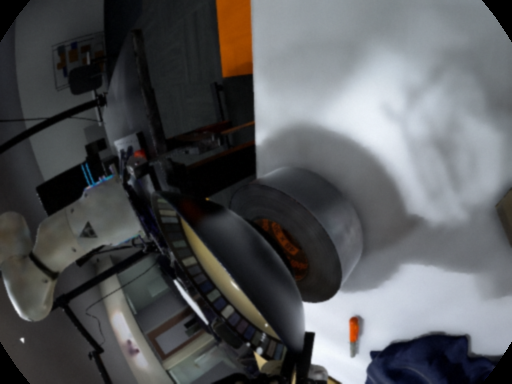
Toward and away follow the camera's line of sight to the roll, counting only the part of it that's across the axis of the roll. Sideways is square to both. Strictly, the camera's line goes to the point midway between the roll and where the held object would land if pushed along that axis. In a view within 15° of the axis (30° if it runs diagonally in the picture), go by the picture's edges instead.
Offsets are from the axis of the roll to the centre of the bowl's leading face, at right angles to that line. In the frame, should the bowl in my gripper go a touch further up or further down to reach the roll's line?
down
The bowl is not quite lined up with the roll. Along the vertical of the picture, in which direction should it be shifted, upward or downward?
Downward
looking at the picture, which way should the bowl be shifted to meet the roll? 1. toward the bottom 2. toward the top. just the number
1
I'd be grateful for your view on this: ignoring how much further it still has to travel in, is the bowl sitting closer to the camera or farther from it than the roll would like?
farther
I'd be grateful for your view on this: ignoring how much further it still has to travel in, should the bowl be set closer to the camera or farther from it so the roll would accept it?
closer
